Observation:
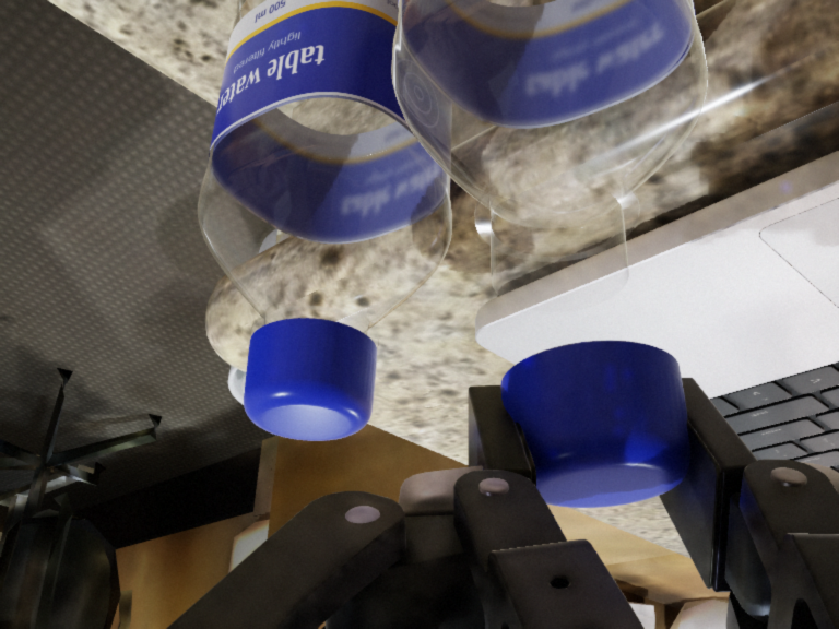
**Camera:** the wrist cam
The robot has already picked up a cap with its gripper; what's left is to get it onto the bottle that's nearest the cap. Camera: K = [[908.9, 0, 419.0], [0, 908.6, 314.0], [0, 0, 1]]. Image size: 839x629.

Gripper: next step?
Swing the cap's tail end 3° to the left, pivoting on its leading end. Shift the cap 4.2 mm to the left and 1.9 mm toward the viewer. Then guide it straight on.
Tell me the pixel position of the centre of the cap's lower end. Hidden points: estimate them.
[588, 378]
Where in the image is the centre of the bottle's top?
[559, 279]
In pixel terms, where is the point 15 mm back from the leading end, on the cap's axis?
[599, 459]
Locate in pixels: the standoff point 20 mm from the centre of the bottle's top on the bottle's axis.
[564, 376]
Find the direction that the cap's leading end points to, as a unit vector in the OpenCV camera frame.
[-0.03, -0.88, 0.47]
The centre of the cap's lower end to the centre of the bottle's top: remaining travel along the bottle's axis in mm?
19.7 mm
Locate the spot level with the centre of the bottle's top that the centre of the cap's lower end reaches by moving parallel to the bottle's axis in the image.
[582, 282]
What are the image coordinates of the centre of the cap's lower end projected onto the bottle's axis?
[564, 374]
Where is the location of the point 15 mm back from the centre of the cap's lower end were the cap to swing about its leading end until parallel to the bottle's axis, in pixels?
[594, 458]
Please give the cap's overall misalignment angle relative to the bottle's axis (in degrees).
3
